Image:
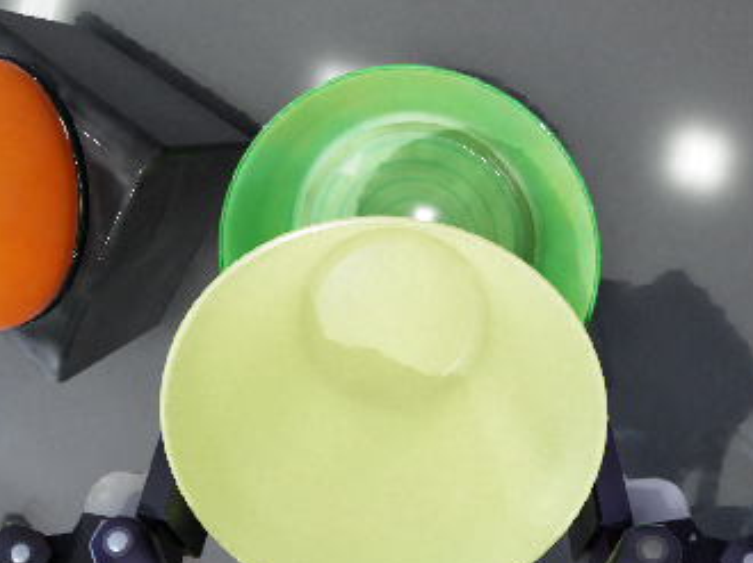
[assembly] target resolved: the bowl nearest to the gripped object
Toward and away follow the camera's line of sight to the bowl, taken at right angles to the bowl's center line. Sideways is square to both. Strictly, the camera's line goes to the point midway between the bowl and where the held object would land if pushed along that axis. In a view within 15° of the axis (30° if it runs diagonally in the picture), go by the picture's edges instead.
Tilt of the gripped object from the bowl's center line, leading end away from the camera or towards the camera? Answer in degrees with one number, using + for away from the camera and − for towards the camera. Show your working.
Leading end at (393, 317)
50 mm back along its center line: (387, 378)
If it were straight, that would be at (360, 384)
The difference has a component of 17.1 px towards the camera
At about 4.07 px/mm, that's 17.1 / 4.07 = 4.2 mm
Its rear end leans asin(4.2 / 50) = 5° that way, so its leading end points away from the camera
=> 5
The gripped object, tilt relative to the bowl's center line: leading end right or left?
left
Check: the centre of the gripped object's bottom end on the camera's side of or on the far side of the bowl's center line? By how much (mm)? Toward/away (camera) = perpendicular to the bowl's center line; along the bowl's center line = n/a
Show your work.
Leading end at (393, 317), bowl at (402, 263)
Gap along the axis ≈ 4.0 mm
Pushed straight in, it lands at (395, 314)
Its miss has a component of 47.9 px away from the camera
Scale that way ≈ 3.16 px/mm
Offset = 47.9 / 3.16 = 15.2 mm
=> far side, 15.2 mm
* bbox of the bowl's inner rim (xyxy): [223, 68, 595, 434]
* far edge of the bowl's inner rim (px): (320, 411)
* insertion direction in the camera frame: [0.16, -0.09, 0.98]
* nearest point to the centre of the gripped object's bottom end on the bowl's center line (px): (400, 266)
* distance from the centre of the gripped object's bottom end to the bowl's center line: 16.2 mm
